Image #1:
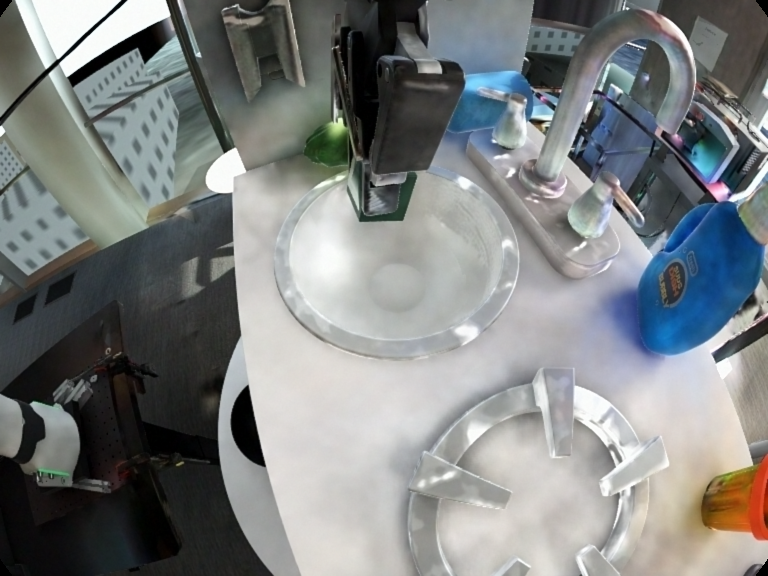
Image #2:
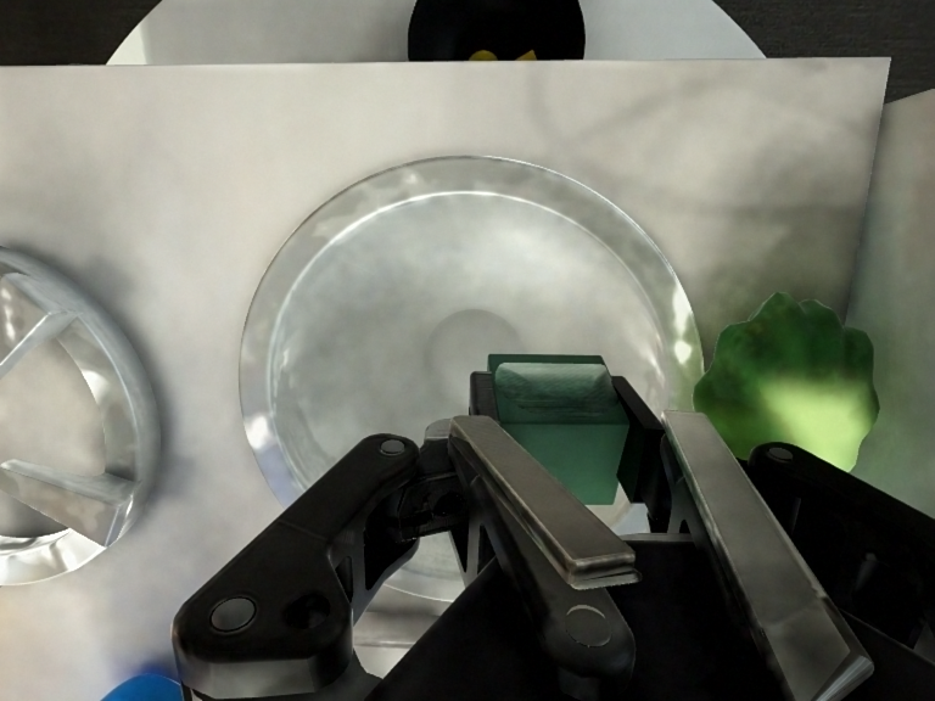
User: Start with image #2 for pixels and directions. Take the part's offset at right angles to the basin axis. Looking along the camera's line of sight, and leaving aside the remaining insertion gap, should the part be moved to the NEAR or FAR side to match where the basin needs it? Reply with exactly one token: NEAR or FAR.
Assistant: FAR
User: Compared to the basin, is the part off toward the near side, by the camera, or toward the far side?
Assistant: Toward the near side, 6.3 mm.
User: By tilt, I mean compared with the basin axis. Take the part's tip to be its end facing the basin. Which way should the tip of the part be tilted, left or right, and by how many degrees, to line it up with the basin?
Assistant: Right, 5 degrees
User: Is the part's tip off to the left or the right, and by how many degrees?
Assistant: The left, 5°
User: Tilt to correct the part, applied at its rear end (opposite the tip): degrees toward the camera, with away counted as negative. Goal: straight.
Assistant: 17°
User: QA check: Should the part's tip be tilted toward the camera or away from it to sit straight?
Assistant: The tip should be tilted 17° away from the camera.
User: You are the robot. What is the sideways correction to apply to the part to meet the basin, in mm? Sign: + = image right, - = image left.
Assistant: -26.0 mm
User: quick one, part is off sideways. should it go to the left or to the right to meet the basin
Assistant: to the left
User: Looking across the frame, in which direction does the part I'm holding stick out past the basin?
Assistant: To the right.
